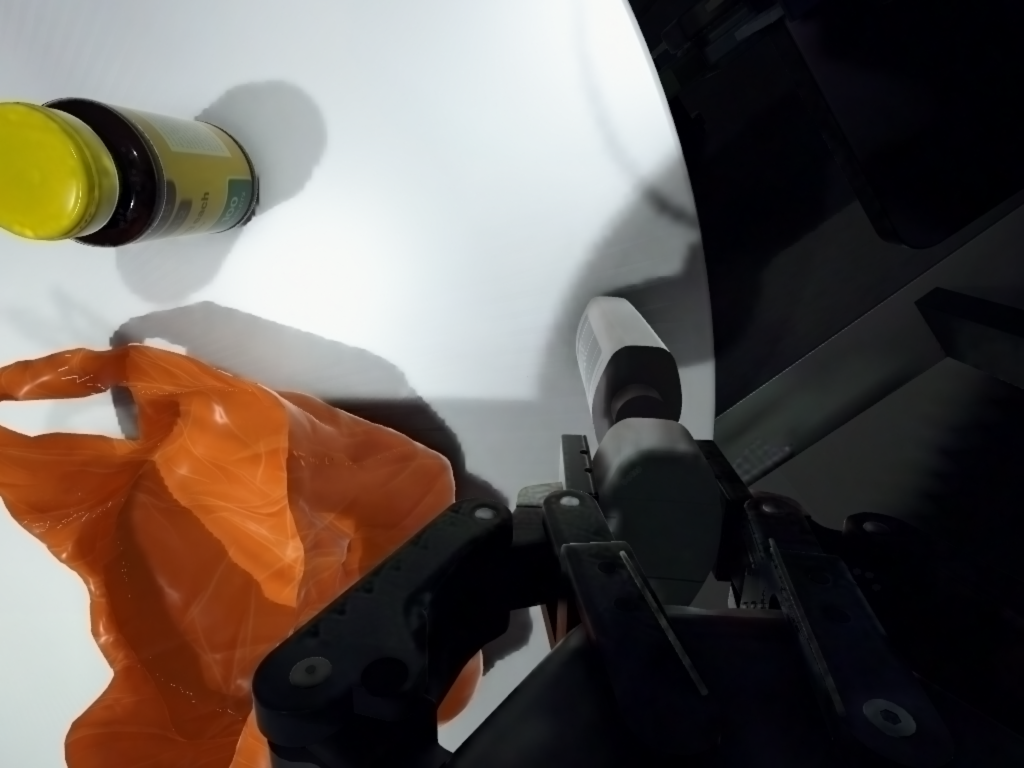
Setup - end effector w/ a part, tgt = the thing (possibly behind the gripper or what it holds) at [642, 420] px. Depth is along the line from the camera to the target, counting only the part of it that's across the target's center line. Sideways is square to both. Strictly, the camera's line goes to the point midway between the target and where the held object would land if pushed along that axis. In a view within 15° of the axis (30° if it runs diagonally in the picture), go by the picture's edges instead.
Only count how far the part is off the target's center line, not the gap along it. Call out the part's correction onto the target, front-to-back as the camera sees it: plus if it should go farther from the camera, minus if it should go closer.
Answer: -1.7 mm
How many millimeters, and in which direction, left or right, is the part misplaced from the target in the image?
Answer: 8.4 mm, left
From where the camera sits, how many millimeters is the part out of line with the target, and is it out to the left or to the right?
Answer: 8.4 mm, to the left
